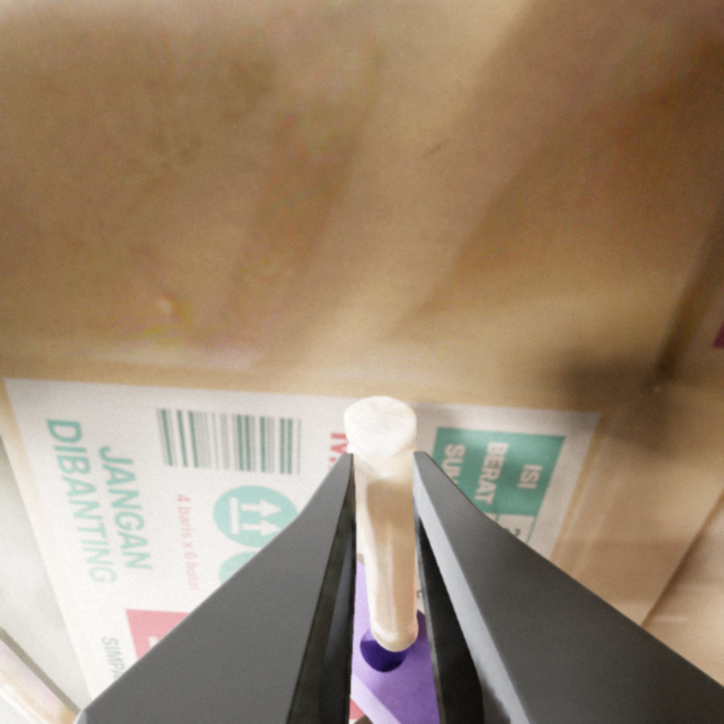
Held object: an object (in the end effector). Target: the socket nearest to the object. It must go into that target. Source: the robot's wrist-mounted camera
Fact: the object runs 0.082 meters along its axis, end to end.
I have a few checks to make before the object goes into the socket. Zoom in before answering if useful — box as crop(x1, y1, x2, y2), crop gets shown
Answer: crop(260, 460, 510, 710)
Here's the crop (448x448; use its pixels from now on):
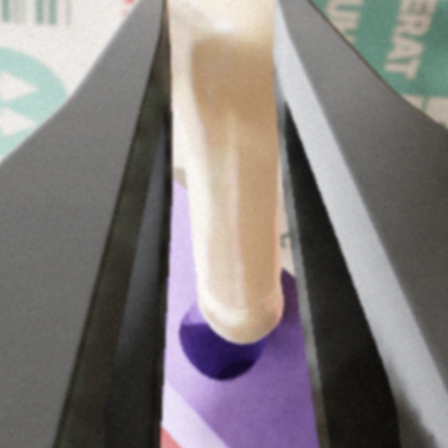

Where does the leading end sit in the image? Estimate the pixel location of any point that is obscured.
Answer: [240, 302]

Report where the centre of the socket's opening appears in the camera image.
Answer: [222, 332]

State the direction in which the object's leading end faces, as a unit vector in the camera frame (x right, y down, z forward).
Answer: [0.07, 0.87, 0.49]

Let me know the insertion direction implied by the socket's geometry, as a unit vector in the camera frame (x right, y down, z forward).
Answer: [0.22, 0.86, 0.47]

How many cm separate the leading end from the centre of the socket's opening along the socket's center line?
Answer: 0.15 cm

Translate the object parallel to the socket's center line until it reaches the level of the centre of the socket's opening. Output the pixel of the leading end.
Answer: [241, 307]

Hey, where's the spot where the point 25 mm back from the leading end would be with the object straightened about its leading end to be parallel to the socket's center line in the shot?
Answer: [211, 209]

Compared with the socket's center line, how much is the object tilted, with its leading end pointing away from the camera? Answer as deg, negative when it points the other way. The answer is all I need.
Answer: +2

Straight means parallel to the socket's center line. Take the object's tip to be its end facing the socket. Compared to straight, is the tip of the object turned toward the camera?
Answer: No

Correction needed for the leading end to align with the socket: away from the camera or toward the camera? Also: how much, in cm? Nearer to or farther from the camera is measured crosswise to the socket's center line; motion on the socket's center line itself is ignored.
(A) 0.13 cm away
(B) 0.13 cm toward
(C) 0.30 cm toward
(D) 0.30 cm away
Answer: C

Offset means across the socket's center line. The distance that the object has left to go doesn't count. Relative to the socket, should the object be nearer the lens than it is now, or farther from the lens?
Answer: Nearer

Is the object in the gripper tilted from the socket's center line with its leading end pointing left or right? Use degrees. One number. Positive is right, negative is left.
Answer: -8

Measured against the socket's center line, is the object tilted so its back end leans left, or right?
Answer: right
